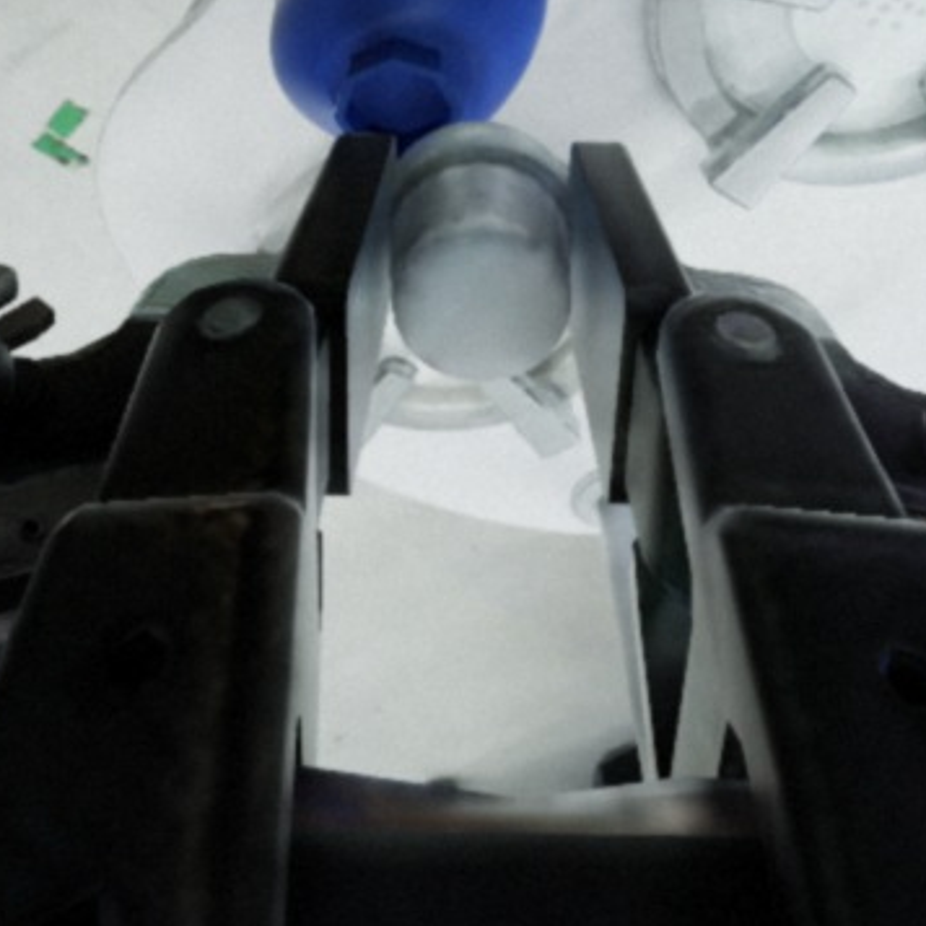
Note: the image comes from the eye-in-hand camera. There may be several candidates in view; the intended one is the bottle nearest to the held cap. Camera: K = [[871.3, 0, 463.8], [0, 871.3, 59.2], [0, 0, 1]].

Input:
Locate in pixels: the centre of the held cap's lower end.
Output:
(478, 207)

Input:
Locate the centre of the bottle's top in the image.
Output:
(397, 115)

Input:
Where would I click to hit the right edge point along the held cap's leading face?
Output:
(573, 210)

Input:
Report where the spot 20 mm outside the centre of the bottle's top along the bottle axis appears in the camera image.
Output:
(390, 200)

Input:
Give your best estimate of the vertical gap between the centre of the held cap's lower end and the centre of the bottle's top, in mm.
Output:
22.4

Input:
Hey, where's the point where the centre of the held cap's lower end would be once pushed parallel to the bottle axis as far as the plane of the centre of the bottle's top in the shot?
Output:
(474, 110)

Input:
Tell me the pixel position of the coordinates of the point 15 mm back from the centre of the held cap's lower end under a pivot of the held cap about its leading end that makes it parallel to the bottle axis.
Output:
(481, 292)

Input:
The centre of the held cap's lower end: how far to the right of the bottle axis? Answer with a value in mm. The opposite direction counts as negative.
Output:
11.6

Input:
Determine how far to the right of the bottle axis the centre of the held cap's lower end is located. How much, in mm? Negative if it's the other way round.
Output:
11.6

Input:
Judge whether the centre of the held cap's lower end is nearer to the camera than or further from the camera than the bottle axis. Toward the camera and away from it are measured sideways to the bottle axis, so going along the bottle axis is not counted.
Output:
Nearer

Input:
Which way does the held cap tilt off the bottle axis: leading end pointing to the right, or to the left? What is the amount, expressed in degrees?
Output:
1 degree right

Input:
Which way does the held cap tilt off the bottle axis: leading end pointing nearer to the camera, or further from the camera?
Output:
Further

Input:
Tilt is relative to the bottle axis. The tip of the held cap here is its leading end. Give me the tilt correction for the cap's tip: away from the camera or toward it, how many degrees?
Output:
Toward the camera, 14°
